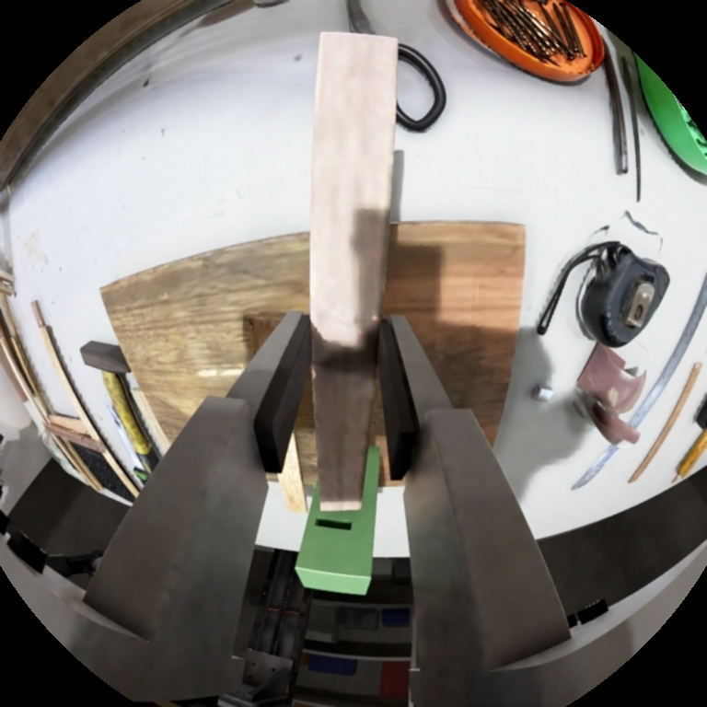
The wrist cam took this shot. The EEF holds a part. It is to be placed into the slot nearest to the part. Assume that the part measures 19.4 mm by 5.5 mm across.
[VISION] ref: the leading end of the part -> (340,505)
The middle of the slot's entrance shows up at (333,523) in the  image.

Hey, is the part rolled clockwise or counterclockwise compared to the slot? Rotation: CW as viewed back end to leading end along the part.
Counterclockwise
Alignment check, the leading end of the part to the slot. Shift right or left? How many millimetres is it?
4.0 mm left
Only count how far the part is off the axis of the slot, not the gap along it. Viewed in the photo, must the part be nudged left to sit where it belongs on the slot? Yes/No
Yes
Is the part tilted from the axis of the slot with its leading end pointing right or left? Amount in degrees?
1 degree left
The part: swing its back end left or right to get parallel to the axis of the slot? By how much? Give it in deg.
1 degree left
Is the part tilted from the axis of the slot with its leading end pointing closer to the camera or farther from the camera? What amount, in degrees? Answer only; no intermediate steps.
1 degree closer
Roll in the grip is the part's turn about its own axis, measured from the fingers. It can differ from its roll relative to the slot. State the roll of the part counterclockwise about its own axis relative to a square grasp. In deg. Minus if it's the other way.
6
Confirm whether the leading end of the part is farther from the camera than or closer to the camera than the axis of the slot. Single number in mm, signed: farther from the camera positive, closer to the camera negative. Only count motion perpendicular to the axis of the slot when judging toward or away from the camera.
-2.2
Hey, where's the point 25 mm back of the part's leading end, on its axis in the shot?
(341,476)
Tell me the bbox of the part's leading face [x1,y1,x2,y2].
[320, 500, 361, 511]
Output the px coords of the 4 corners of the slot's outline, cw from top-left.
(316,516), (352,520), (350,530), (314,525)
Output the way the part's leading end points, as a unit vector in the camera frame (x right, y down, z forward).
[-0.04, 0.88, 0.48]
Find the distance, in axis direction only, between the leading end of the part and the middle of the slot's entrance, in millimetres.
24.4
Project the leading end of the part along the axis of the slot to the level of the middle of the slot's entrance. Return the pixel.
(340,526)
